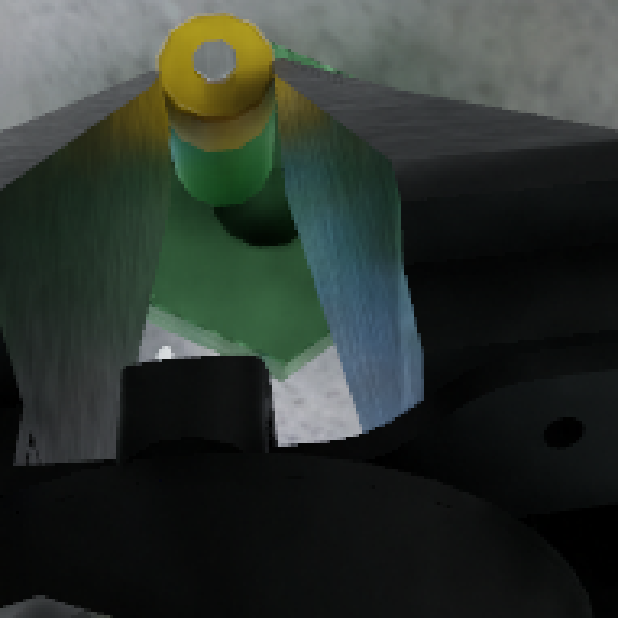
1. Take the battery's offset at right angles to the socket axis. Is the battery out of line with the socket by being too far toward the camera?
No
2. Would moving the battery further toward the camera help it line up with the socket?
Yes
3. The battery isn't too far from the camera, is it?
Yes, it is.
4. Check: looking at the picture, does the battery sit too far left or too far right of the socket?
Too far left
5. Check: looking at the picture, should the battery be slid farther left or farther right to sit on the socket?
Farther right
